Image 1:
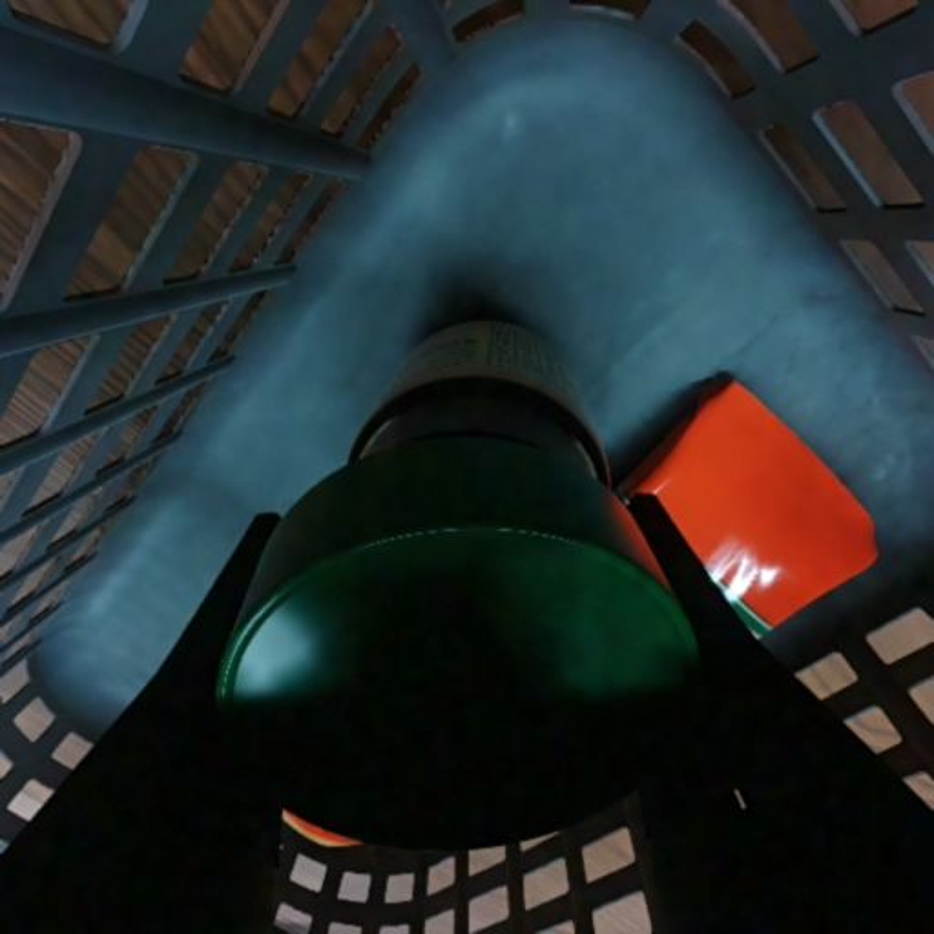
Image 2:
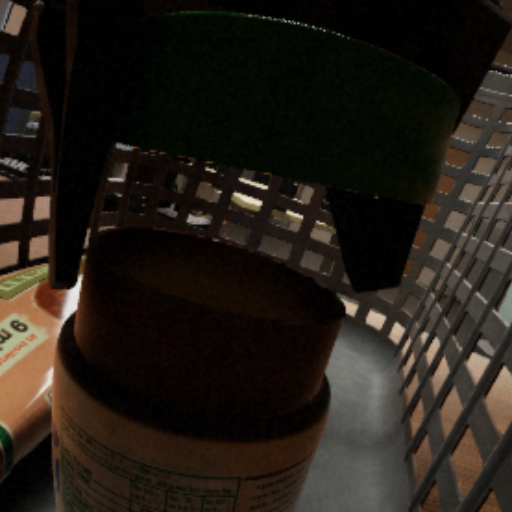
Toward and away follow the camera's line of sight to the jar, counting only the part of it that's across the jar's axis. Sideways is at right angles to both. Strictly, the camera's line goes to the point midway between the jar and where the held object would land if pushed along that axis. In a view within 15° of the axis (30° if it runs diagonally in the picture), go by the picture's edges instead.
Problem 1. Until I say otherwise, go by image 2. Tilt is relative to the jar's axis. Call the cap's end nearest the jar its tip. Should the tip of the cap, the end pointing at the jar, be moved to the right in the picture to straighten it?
No
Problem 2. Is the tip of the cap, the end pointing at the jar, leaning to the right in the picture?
Yes
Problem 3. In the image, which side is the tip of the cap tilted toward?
Right
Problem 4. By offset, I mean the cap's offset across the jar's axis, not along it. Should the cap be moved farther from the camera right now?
Yes
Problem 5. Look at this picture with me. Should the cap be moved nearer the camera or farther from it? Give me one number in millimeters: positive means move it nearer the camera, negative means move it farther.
-5.8 mm
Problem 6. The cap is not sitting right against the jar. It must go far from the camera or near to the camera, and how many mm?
Far from the camera, by 5.8 mm.
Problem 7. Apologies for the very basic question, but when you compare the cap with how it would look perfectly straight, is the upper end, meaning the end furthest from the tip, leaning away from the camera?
No
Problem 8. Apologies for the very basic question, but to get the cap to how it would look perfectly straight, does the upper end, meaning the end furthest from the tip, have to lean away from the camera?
Yes
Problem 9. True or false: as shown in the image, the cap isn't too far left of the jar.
True
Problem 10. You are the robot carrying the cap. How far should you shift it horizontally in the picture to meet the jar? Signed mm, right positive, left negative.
-3.1 mm
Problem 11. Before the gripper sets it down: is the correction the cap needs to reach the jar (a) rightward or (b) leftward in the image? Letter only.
b
